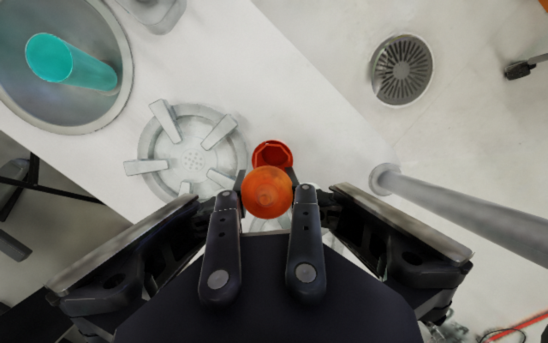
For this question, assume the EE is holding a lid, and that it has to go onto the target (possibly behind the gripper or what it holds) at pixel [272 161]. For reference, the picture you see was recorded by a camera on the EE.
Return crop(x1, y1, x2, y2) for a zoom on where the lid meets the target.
crop(210, 100, 340, 230)
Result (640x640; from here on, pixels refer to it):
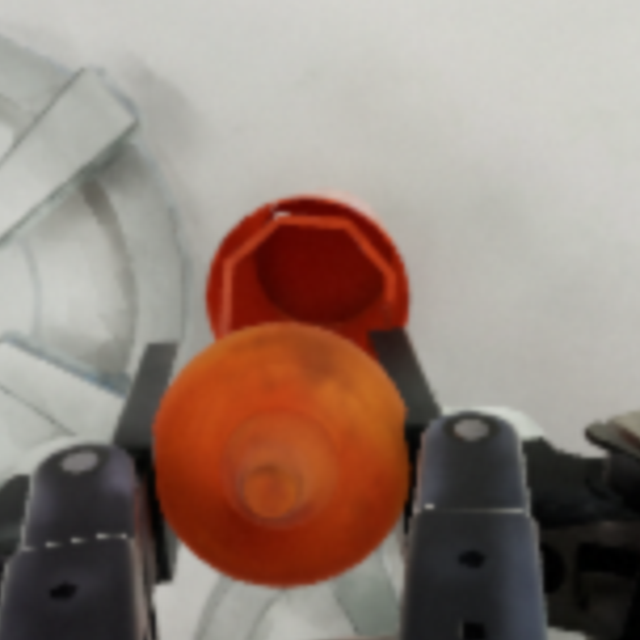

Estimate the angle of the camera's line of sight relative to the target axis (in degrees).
7.8

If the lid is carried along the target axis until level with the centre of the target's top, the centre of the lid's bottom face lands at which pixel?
(283, 405)

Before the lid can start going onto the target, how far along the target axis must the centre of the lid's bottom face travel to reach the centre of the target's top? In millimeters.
Hard to tell when looking along the axis: about 21 to 36 mm. A side view would settle it.

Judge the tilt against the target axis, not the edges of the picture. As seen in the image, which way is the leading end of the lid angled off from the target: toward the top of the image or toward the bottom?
bottom

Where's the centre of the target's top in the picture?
(307, 304)

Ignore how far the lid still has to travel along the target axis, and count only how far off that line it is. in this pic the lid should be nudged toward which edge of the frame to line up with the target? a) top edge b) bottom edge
a

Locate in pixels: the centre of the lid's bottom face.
(282, 454)

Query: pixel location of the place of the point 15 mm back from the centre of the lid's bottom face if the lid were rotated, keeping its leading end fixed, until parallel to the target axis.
(281, 493)

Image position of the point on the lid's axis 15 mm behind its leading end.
(282, 471)

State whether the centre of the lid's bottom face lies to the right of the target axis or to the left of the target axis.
Left

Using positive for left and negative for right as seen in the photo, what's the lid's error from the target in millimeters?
+4.0 mm

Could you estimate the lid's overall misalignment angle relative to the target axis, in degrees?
9.8
